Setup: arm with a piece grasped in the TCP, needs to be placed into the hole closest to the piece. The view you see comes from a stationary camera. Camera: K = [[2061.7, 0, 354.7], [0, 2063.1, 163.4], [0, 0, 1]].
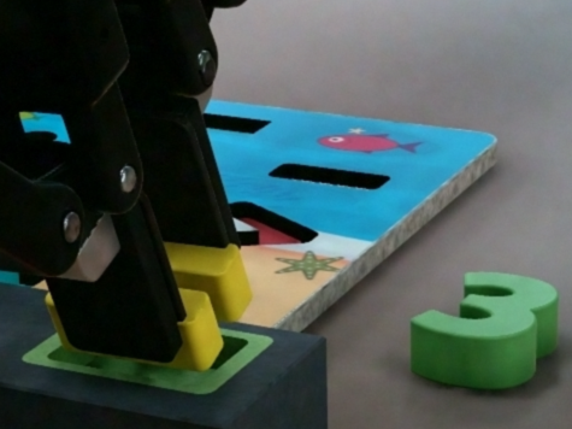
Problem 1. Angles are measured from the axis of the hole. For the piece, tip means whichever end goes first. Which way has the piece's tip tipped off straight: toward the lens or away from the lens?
Away from the lens, by 19°.
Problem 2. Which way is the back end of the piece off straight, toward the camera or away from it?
Toward the camera, by 19°.
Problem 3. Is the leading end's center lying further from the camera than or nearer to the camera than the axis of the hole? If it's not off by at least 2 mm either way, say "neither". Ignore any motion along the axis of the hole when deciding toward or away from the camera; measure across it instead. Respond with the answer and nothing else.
neither
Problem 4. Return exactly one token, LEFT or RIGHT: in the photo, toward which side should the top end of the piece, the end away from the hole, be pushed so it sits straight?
RIGHT
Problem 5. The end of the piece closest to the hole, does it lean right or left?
It leans right.
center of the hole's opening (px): [148, 349]
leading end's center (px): [158, 321]
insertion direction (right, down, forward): [0.01, 0.95, 0.32]
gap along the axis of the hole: 5.9 mm
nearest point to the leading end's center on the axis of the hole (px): [147, 320]
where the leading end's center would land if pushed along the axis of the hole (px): [159, 350]
